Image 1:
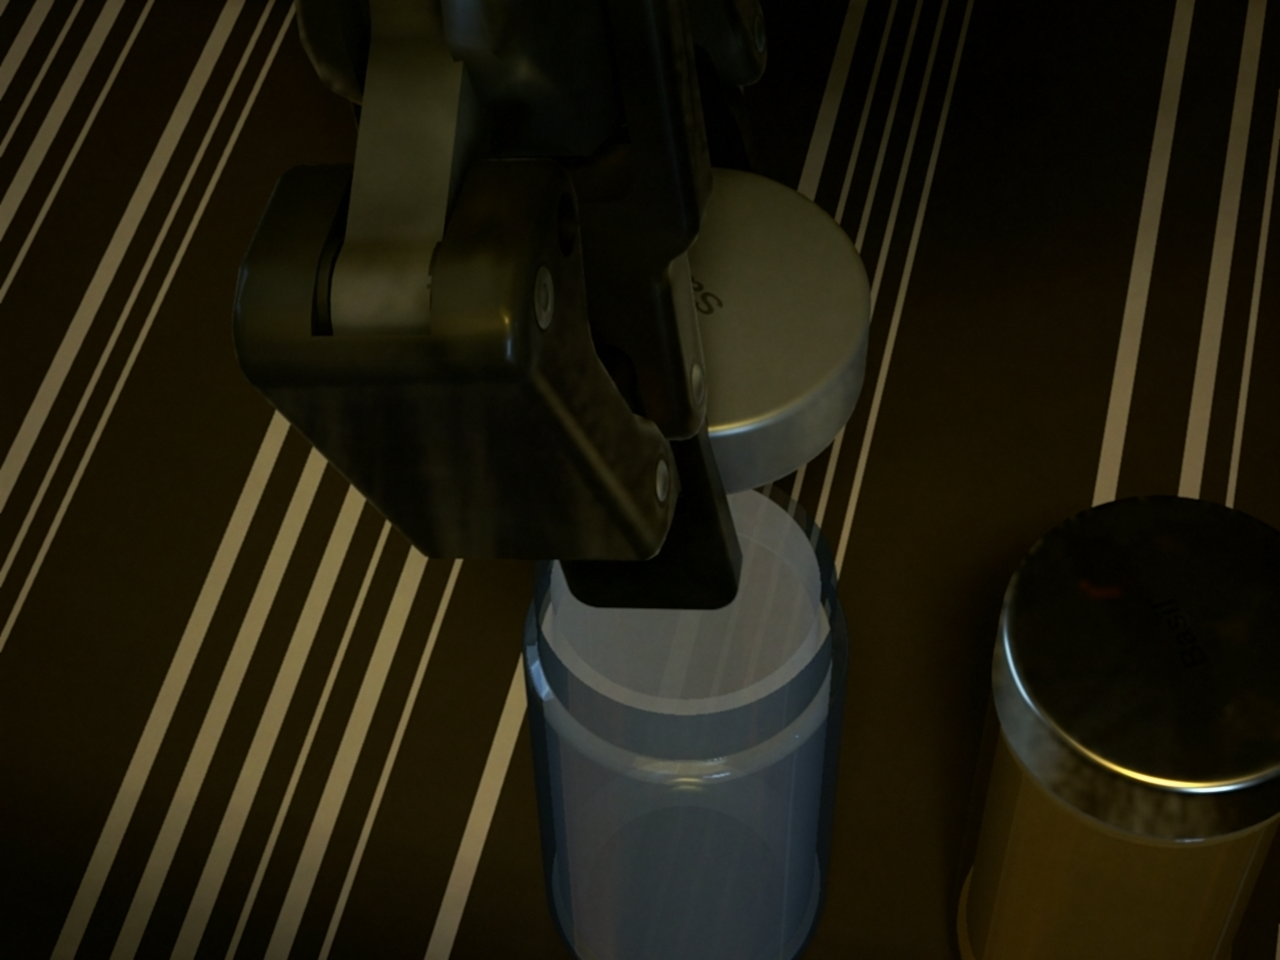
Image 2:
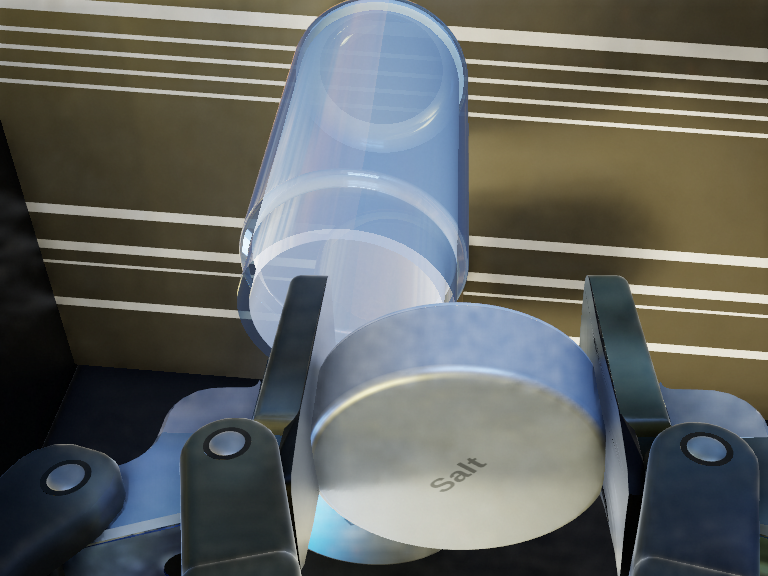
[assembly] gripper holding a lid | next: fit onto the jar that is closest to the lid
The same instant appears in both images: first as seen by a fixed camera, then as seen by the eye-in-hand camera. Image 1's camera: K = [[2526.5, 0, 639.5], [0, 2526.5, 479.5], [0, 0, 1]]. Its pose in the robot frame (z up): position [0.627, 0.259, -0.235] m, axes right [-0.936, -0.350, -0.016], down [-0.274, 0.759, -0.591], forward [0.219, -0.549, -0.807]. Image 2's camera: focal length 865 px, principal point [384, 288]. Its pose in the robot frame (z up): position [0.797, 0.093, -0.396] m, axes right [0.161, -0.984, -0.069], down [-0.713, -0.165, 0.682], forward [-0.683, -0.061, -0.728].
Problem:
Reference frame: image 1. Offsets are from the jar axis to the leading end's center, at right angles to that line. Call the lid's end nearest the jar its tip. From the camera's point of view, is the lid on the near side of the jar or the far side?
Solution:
The far side.
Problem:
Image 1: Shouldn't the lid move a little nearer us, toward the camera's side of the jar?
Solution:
Yes
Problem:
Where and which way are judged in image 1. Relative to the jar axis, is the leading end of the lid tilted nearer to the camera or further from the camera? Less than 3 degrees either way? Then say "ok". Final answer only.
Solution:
ok
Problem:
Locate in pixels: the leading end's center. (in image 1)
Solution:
[688, 359]
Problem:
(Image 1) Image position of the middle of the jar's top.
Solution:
[685, 632]
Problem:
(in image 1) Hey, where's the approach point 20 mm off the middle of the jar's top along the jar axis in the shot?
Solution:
[684, 545]
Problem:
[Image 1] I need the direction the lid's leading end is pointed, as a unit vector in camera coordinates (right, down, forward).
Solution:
[0.01, 0.60, 0.80]
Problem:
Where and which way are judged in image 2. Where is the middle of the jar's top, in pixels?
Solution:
[352, 271]
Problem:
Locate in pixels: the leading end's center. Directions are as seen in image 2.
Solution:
[455, 402]
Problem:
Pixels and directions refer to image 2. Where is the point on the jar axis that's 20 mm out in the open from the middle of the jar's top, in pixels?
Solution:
[340, 349]
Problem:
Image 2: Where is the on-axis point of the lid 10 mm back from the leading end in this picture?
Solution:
[456, 455]
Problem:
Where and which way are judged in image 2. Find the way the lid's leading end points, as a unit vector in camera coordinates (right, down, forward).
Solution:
[0.05, -0.68, 0.73]
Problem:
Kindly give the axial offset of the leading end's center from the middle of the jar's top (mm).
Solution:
33 mm
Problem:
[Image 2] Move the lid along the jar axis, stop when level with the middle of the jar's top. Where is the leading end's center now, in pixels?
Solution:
[457, 263]
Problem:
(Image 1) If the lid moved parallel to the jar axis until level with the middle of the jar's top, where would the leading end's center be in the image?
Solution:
[688, 510]
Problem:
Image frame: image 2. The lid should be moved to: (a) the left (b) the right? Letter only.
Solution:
a
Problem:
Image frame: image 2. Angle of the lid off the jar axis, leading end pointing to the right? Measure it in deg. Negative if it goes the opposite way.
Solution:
-1
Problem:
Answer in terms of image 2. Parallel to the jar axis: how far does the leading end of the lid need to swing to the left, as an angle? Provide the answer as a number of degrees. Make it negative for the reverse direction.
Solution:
-1
